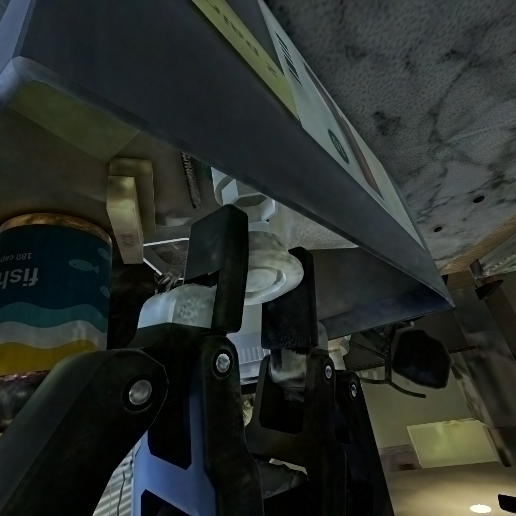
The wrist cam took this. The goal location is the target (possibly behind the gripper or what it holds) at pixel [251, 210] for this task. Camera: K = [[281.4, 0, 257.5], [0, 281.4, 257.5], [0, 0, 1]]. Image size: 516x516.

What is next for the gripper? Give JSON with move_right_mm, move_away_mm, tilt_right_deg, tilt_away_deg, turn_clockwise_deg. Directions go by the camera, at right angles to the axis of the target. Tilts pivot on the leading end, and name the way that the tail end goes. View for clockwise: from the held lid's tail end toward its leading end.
{"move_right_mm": 4.0, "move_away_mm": 0.8, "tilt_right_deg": 0, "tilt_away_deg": 9, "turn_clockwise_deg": 0}
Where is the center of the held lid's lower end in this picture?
(249, 255)
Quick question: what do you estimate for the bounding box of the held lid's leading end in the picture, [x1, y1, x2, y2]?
[210, 230, 286, 274]
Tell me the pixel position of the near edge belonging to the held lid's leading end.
(244, 231)
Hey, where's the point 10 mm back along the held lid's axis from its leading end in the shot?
(253, 278)
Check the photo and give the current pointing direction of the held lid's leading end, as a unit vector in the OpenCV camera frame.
[-0.16, -0.82, 0.54]
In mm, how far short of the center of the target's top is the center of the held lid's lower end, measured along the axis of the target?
20 mm
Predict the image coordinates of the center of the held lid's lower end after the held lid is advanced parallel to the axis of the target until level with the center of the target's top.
(241, 210)
